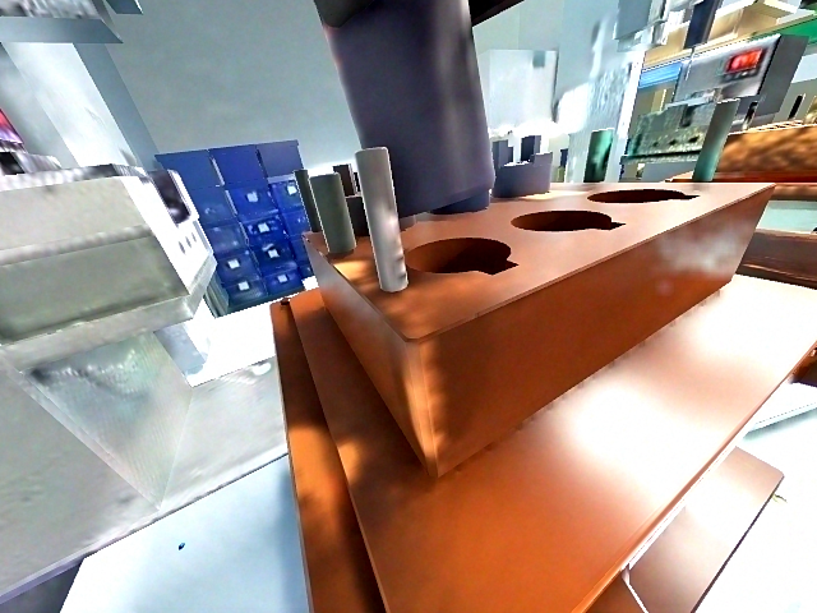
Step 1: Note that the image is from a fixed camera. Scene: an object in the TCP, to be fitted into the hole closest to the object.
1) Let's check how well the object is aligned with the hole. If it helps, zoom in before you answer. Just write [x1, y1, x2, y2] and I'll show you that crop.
[250, 0, 730, 480]
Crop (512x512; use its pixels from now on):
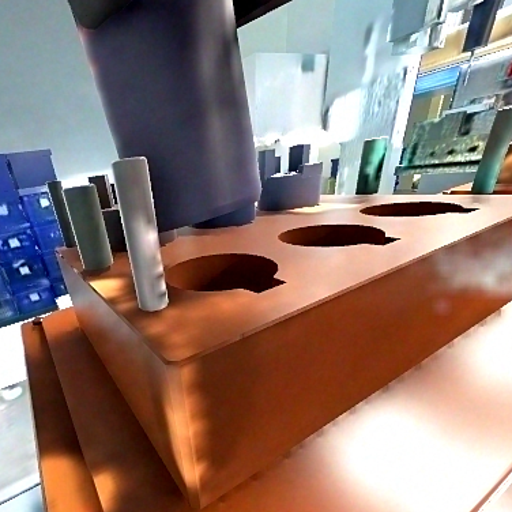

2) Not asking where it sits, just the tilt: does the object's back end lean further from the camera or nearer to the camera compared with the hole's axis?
further

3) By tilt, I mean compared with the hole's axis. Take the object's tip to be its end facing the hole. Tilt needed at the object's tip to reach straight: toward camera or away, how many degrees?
Away, 4°

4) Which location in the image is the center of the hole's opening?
(223, 271)

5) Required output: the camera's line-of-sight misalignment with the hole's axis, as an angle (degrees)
71°

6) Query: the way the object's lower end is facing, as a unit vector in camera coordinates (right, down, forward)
[0.29, 0.88, 0.38]

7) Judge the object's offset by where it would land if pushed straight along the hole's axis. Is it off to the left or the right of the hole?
left

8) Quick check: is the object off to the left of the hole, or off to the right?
It's off to the left.

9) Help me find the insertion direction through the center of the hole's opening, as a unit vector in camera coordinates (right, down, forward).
[0.14, 0.87, 0.48]

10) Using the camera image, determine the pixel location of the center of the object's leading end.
(200, 216)

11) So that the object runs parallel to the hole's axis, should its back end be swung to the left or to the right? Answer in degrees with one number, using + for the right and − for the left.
9

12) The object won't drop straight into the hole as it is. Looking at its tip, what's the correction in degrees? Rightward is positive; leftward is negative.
-9°

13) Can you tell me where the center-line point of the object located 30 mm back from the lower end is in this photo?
(164, 66)

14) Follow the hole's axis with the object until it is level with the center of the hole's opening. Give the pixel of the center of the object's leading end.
(205, 269)
